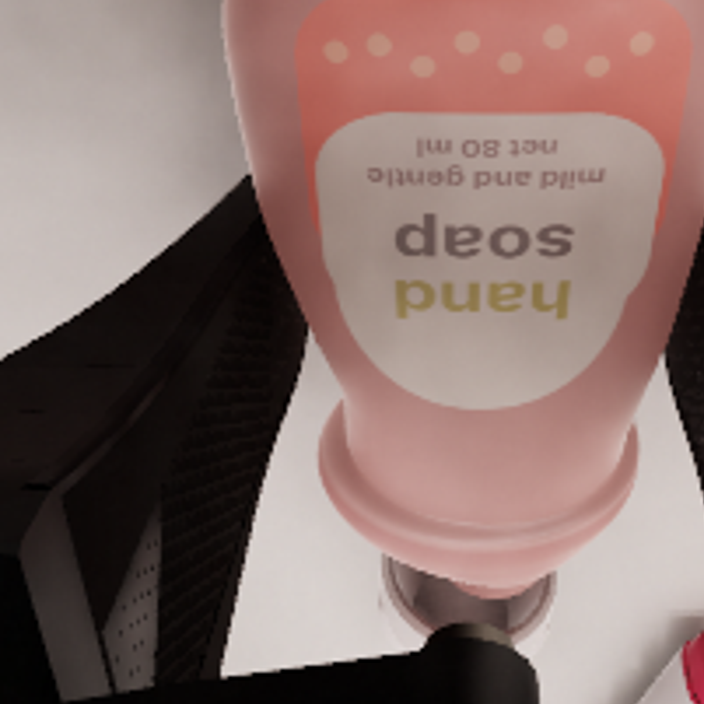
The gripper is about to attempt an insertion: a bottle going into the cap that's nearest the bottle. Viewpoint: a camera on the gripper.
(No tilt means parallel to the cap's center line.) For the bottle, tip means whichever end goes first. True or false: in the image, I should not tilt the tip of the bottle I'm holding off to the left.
False
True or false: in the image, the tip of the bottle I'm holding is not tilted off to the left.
True
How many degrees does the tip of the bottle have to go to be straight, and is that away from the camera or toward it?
10°, toward the camera
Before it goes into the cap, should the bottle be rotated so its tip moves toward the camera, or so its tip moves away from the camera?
It should be rotated so its tip moves toward the camera.
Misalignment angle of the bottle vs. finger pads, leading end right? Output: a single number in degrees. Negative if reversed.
-1
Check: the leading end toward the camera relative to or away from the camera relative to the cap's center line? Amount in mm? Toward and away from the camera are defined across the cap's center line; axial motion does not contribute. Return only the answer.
Away, 2.2 mm
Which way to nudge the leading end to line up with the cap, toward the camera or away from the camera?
Toward
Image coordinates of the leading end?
(491, 536)
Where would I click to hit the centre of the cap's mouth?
(469, 559)
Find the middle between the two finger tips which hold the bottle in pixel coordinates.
(484, 212)
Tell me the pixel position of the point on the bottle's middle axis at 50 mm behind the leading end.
(502, 317)
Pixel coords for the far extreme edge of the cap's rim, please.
(481, 496)
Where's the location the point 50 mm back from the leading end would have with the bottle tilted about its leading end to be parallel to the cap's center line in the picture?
(536, 280)
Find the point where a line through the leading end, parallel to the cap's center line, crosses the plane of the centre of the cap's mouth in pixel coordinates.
(489, 551)
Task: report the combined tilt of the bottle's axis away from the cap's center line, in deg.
11°
